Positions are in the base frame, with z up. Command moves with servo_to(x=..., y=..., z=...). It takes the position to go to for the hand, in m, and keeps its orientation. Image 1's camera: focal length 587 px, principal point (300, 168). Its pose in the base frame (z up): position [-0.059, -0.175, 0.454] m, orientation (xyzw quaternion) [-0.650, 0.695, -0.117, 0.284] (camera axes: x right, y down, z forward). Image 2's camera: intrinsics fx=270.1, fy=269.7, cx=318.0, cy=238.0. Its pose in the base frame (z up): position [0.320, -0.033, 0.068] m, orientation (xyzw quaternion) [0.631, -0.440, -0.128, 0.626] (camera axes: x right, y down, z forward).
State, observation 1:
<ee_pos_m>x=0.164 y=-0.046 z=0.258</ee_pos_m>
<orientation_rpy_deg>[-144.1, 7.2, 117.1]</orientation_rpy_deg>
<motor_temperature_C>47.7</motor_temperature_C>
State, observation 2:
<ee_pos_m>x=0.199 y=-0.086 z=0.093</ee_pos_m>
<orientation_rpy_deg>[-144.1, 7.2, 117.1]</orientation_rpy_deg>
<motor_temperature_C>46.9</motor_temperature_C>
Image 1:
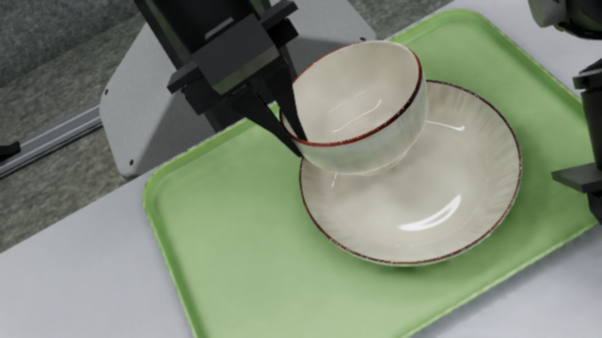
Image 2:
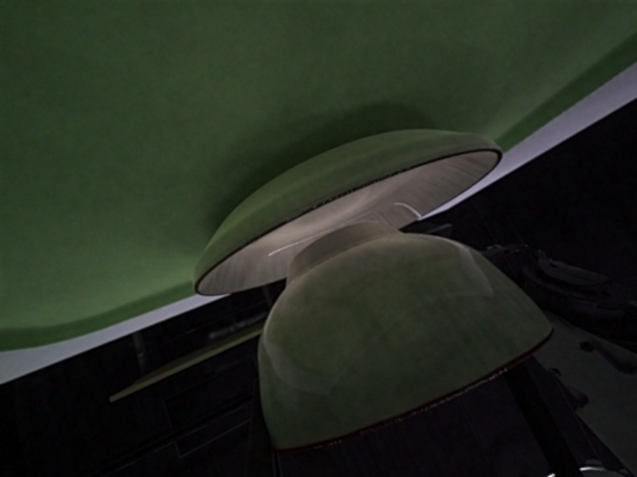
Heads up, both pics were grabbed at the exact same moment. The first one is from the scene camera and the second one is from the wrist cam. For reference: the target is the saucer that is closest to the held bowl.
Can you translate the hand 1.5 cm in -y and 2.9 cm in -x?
servo_to(x=0.170, y=-0.101, z=0.093)
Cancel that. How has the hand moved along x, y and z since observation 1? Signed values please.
x=0.035 y=-0.040 z=-0.165
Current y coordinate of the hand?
-0.086
